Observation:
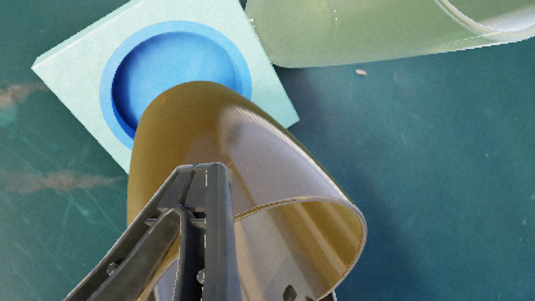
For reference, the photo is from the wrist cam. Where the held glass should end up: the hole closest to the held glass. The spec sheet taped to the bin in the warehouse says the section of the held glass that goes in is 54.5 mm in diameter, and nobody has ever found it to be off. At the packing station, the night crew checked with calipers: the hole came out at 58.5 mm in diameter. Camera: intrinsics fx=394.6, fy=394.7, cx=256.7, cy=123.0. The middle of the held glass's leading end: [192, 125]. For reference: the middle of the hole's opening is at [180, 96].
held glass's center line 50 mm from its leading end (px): [230, 210]
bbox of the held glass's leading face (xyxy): [136, 78, 243, 166]
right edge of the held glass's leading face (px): [242, 105]
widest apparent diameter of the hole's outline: 132 px
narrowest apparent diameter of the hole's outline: 121 px
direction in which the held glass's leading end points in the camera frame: [-0.38, -0.59, 0.71]
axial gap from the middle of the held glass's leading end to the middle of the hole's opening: 10.1 mm
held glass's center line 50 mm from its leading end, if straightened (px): [218, 189]
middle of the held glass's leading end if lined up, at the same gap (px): [183, 105]
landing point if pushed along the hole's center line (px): [188, 116]

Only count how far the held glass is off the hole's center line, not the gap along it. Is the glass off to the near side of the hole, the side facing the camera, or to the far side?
far

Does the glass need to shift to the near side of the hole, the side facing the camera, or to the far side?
near

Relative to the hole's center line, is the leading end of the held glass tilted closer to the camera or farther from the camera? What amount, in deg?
closer, 13°

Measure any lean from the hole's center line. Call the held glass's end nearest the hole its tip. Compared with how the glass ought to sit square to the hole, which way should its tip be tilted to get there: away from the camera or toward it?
Away from the camera
